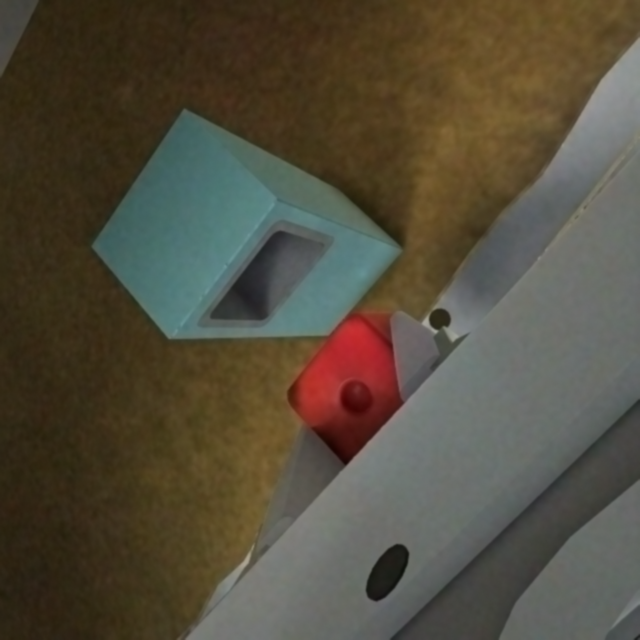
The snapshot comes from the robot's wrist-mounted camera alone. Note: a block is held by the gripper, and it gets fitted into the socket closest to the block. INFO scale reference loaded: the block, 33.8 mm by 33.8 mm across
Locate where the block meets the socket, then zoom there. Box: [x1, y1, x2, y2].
[160, 120, 480, 440]
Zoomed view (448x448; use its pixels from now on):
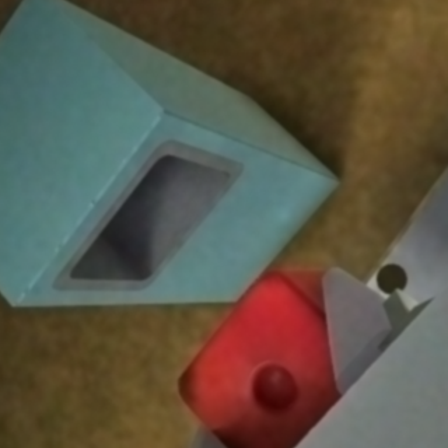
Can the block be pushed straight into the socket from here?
Yes. It's lined up and straight, so guide it straight in.
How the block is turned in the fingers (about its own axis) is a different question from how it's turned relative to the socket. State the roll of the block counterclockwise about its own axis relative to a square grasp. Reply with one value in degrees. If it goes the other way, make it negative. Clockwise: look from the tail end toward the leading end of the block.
5
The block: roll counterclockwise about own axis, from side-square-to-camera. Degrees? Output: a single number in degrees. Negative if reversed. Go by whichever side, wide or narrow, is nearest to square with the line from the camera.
19
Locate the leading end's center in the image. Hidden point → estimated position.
[249, 322]
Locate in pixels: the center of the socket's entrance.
[154, 223]
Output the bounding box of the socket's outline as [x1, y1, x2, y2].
[64, 152, 234, 280]
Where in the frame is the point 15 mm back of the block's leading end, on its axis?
[298, 372]
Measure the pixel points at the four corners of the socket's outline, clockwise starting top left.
[162, 152], [234, 174], [147, 280], [64, 278]
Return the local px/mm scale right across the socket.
4.5
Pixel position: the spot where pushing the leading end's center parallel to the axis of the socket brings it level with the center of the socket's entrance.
[154, 223]
